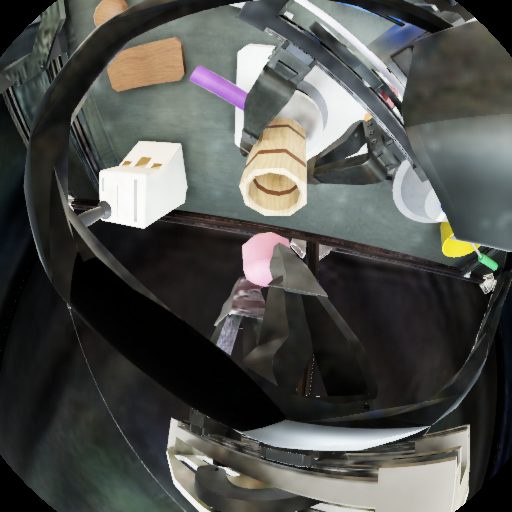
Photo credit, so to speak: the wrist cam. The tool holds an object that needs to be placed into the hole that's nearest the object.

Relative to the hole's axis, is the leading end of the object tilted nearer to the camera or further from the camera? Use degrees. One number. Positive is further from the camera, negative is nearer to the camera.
3

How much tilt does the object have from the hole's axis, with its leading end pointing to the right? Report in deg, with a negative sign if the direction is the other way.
-13

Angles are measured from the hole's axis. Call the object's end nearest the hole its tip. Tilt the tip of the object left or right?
Right

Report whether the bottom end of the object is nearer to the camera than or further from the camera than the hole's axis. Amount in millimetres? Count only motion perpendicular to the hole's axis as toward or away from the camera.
Further, 12.0 mm
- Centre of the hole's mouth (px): (273, 194)
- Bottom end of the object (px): (265, 242)
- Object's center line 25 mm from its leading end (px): (269, 278)
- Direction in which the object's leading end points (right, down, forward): [-0.07, -0.83, 0.55]
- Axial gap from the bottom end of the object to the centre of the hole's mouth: 29.4 mm
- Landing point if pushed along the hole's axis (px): (271, 207)
